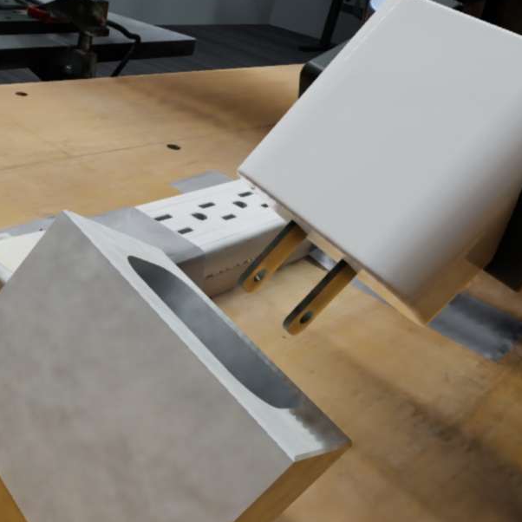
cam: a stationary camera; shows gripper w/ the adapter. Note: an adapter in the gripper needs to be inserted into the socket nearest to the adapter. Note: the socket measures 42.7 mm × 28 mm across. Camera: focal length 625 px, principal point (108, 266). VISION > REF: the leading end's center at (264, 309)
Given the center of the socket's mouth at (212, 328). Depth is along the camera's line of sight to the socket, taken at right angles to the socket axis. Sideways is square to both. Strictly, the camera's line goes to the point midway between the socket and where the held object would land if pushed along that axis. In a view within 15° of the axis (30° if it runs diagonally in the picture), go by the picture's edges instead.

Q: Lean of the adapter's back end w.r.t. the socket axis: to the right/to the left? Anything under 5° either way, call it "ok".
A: ok
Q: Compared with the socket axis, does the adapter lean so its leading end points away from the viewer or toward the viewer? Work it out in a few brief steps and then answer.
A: If it were straight, the adapter would be seen about 82° from end-on
It's seen about 86° from end-on
Its back end leans 86 - 82 = 4° away from the viewer, so its leading end points toward the viewer
=> toward
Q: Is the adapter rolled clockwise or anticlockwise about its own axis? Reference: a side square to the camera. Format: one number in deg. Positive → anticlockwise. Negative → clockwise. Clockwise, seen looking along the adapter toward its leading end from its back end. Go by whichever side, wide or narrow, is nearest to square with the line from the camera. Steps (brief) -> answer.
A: Across its leading end, its midline runs from (240, 287) to (290, 334)
Square to the camera, that would run from (236, 284) to (293, 335)
So it's rolled about 26° clockwise
=> -26
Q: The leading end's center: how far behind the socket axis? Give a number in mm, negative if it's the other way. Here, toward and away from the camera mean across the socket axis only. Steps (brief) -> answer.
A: Leading end at (264, 309), socket at (212, 328)
Gap along the axis ≈ 10.1 mm
Pushed straight in, it lands at (229, 348)
Its miss has a component of 3.4 px toward the viewer
Scale that way ≈ 1.07 px/mm
Offset = 3.4 / 1.07 = 3.2 mm
=> -3.2
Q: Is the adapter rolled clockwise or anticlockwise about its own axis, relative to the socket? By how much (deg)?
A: clockwise, 8°
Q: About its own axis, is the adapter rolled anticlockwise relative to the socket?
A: no
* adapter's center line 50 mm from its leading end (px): (459, 101)
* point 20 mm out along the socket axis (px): (280, 252)
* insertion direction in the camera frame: [-0.61, 0.75, 0.24]
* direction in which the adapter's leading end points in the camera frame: [-0.64, 0.75, 0.18]
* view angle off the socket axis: 78°
